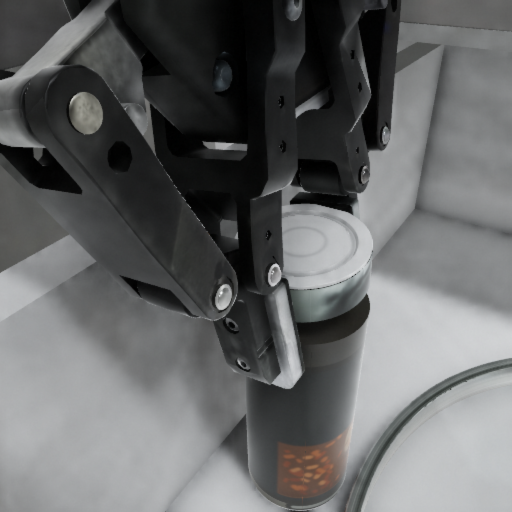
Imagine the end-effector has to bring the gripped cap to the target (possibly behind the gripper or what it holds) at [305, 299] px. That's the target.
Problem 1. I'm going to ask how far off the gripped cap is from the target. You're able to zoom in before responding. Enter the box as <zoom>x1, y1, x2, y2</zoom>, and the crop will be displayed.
<zoom>180, 180, 420, 420</zoom>
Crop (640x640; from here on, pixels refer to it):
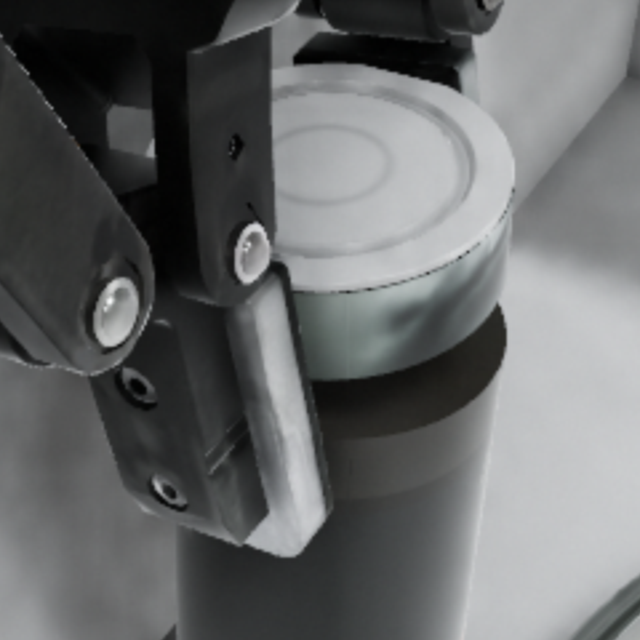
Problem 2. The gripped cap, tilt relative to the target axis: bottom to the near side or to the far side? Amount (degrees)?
Far side, 3.8°
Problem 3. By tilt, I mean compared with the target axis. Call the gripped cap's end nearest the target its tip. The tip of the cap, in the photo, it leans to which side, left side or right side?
right
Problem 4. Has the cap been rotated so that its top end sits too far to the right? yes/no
no
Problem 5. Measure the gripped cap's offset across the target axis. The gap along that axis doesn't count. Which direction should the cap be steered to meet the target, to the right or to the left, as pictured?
It should be steered to the right.
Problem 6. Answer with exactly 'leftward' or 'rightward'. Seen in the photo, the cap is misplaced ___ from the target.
leftward
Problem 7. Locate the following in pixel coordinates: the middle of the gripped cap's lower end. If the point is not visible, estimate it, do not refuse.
(327, 253)
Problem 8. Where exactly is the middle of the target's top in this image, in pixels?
(333, 318)
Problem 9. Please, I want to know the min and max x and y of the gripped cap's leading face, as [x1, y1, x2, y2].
[153, 149, 508, 379]
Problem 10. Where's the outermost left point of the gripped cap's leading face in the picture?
(153, 252)
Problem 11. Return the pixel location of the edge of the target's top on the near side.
(328, 439)
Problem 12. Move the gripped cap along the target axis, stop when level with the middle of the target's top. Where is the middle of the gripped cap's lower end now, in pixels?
(325, 316)
